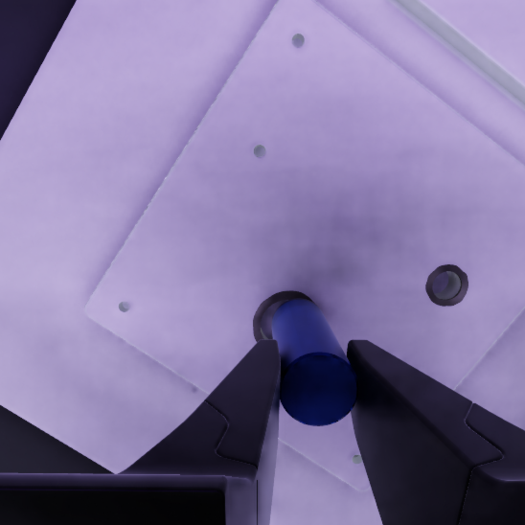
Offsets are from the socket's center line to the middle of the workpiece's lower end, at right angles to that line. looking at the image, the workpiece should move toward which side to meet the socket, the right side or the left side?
the left side
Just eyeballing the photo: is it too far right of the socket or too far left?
It's too far right.
